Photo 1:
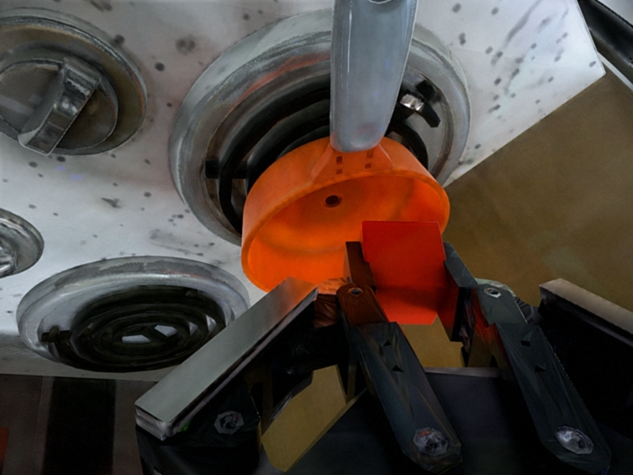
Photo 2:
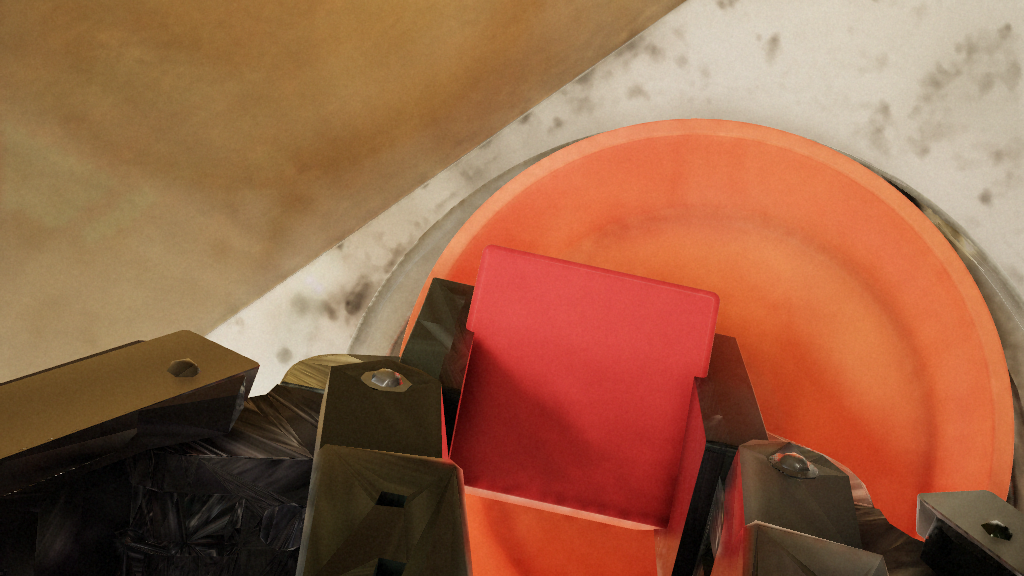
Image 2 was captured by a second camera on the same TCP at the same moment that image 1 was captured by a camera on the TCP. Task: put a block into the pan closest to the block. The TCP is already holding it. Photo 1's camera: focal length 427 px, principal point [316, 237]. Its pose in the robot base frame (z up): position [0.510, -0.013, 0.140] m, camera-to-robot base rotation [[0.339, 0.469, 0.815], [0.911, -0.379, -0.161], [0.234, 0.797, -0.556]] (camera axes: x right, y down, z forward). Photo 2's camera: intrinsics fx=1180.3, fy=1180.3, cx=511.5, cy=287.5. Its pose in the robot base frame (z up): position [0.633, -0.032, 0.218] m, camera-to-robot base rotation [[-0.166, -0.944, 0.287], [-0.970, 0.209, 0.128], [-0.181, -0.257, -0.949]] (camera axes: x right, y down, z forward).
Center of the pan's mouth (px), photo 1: [348, 244]
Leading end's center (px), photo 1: [394, 242]
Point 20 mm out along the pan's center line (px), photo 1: [362, 285]
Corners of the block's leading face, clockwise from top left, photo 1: [361, 219], [439, 220], [422, 262], [354, 260]
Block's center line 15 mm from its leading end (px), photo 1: [397, 273]
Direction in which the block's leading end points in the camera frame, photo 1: [0.01, -0.81, 0.59]
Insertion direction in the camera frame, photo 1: [-0.23, -0.80, 0.56]
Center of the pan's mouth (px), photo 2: [686, 404]
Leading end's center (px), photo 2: [558, 407]
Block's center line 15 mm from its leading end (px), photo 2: [568, 396]
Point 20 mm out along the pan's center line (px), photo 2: [680, 378]
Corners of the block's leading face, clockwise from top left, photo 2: [478, 288], [676, 331], [640, 531], [434, 487]
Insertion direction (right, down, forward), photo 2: [0.18, 0.26, 0.95]
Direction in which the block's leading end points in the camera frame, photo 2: [-0.05, 0.20, 0.98]
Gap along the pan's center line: 6 mm
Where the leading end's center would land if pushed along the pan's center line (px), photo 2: [563, 414]
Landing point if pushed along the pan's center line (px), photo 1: [389, 230]

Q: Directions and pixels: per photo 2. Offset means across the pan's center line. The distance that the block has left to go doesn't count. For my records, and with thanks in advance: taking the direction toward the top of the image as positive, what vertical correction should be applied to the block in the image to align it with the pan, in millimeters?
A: +1 mm

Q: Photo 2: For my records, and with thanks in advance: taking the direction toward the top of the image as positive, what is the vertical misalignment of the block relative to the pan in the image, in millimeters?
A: -1 mm

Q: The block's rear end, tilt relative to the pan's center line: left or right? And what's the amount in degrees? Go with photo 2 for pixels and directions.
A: 13 degrees right

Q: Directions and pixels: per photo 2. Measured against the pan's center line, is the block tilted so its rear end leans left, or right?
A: Right

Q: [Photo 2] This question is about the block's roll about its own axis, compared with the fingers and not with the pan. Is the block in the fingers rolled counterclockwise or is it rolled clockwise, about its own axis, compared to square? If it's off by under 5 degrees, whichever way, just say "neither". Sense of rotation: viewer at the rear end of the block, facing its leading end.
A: neither

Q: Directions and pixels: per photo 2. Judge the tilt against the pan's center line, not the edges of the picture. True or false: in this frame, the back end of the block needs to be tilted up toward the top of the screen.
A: True

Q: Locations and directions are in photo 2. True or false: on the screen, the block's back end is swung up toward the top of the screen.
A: False

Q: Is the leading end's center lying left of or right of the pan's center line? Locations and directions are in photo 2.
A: Left
